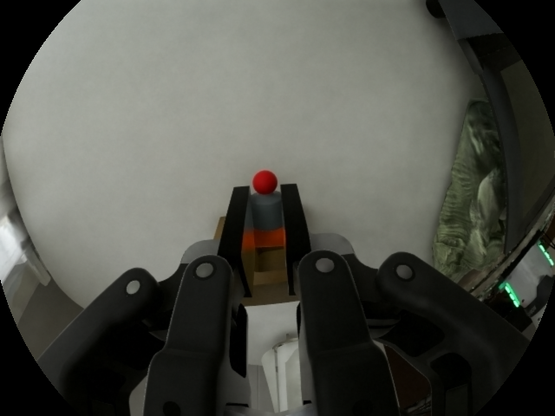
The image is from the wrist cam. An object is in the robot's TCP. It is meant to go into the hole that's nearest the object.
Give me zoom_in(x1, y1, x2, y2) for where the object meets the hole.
zoom_in(190, 120, 380, 310)
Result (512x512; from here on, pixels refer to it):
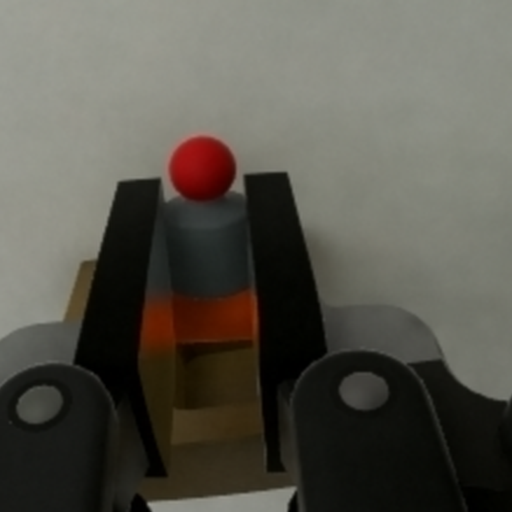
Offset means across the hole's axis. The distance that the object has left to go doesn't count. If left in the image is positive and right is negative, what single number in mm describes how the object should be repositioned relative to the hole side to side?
+0.7 mm
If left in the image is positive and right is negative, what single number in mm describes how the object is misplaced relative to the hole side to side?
-0.7 mm
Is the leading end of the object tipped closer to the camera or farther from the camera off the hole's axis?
Closer
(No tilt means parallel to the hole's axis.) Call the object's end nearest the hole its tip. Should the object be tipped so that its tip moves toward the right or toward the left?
Its tip should move toward the right.
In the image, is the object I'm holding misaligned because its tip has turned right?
No
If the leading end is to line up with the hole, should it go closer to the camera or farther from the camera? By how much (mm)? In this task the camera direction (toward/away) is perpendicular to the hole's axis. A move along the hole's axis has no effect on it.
Farther, 5.3 mm
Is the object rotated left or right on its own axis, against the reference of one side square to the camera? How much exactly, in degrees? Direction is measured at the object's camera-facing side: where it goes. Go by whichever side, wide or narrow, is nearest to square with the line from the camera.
Left, 4°
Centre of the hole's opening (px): [223, 355]
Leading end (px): [215, 313]
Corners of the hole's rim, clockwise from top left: [172, 320], [274, 304], [286, 396], [165, 412]
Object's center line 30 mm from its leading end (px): [199, 143]
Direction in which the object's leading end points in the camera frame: [0.06, 0.88, 0.47]
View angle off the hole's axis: 44°
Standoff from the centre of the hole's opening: 16.1 mm
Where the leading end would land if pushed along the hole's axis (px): [233, 373]
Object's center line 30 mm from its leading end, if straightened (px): [170, 155]
